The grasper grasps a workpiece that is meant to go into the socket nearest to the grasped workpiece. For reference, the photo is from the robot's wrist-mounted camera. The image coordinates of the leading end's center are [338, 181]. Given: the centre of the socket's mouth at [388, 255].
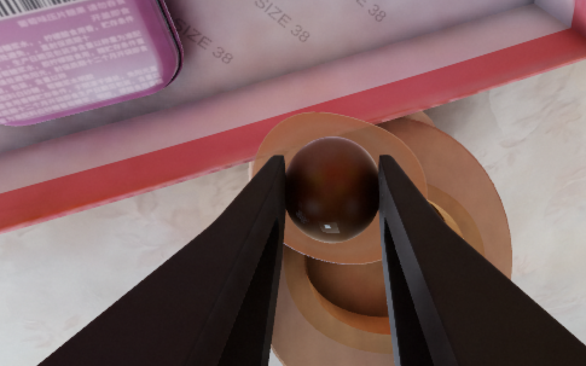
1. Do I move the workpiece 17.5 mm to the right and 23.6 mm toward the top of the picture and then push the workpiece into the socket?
Not yet. That move goes the wrong way. Swing the workpiece's tail end 11 deg to the right and 6 deg toward the bottom of the picture, pivoting on its leading end. Move the workpiece 17.5 mm to the right and 23.6 mm toward the bottom of the picture. Then push it straight in.
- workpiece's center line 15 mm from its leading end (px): [338, 185]
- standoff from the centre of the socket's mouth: 10.4 mm
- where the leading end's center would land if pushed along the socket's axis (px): [332, 175]
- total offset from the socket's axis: 29.3 mm
